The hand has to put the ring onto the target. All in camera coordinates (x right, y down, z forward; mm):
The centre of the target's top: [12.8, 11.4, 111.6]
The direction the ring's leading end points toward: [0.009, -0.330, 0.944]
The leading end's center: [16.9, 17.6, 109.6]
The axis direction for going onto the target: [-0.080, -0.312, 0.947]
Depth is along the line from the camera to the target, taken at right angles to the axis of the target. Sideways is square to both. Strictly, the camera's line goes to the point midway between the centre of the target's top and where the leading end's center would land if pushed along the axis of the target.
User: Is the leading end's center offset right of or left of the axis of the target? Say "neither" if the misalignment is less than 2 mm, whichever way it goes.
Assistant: neither
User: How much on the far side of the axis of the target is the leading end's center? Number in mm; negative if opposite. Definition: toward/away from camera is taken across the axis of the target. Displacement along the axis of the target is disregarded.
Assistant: +6
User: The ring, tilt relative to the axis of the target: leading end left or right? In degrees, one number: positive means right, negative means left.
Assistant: +5
